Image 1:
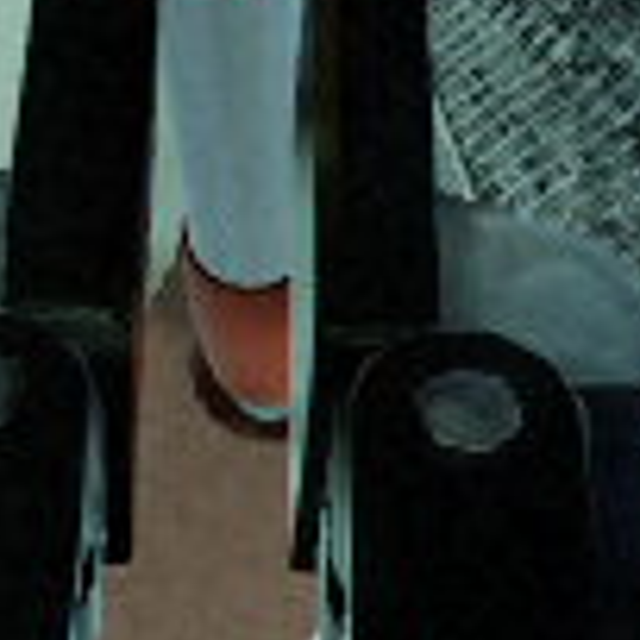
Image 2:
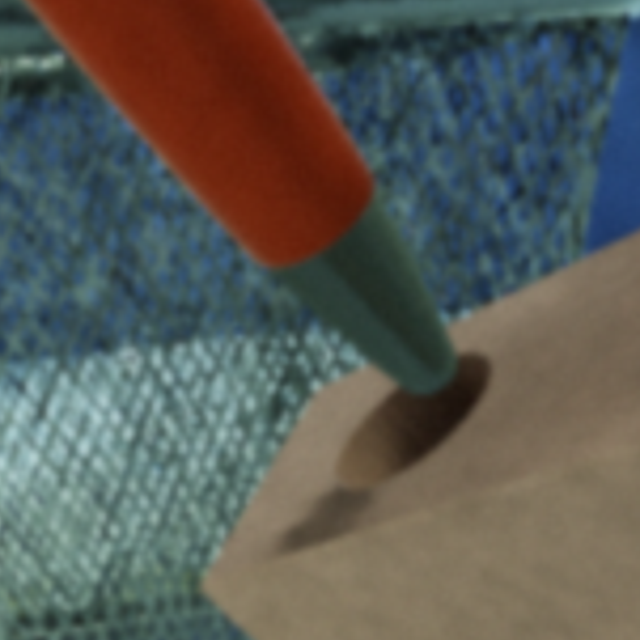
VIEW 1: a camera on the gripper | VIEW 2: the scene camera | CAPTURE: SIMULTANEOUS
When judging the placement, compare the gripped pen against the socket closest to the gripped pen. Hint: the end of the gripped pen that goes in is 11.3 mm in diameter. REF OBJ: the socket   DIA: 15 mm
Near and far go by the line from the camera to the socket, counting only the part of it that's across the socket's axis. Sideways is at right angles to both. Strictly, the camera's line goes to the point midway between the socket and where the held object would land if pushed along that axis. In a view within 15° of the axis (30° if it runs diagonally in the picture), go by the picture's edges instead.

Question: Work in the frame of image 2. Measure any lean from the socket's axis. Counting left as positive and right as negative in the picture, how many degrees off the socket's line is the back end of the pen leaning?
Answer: -5°
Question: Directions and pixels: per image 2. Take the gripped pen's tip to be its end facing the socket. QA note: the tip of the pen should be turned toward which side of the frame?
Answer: Right
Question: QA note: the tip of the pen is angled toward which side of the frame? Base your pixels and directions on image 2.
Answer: Left
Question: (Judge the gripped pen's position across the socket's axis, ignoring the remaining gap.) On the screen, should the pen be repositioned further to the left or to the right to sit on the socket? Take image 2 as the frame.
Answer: It should be repositioned further to the left.
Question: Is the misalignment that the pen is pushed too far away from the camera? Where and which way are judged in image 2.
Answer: No
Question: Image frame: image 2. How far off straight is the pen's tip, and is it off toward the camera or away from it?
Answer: 15°, away from the camera
